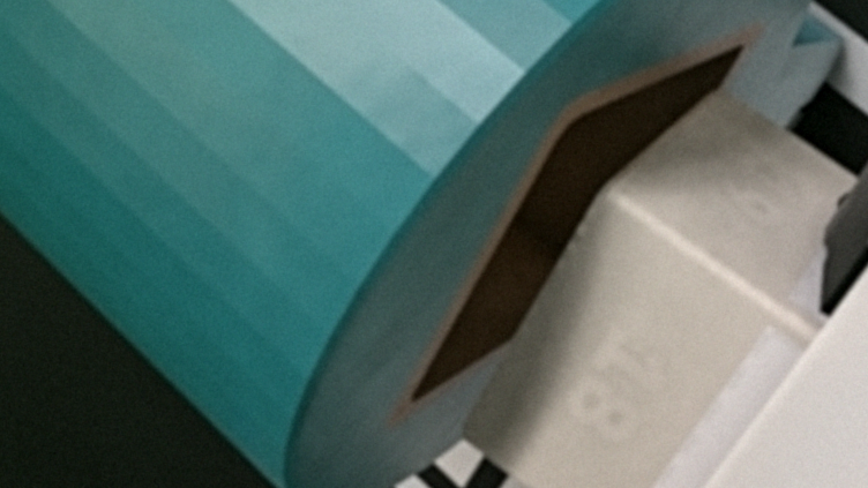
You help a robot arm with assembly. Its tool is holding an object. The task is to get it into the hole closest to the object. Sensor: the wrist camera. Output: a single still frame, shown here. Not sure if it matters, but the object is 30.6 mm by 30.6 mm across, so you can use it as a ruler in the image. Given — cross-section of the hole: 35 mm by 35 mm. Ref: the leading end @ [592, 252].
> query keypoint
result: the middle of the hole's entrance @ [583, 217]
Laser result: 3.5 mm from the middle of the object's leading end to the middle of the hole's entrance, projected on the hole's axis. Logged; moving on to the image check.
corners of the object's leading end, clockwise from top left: [602, 184], [720, 82], [585, 301], [453, 437]
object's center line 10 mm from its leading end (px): [680, 314]
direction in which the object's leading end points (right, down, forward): [-0.81, -0.57, 0.15]
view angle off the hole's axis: 76°
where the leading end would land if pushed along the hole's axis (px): [564, 228]
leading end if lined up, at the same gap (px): [611, 240]
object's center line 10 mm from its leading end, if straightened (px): [673, 321]

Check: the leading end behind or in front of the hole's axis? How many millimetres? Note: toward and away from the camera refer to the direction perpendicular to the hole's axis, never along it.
in front, 2.8 mm

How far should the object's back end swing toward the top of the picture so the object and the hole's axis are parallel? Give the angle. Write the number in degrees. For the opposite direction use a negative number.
-5

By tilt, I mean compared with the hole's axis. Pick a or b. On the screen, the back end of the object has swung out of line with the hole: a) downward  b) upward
b

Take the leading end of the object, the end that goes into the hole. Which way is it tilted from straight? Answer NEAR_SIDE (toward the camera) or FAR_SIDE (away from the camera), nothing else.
NEAR_SIDE

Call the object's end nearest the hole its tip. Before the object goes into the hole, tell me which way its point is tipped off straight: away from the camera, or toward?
Toward

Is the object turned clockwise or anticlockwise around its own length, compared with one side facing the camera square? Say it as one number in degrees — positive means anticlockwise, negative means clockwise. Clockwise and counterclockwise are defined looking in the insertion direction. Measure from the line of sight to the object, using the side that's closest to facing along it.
32
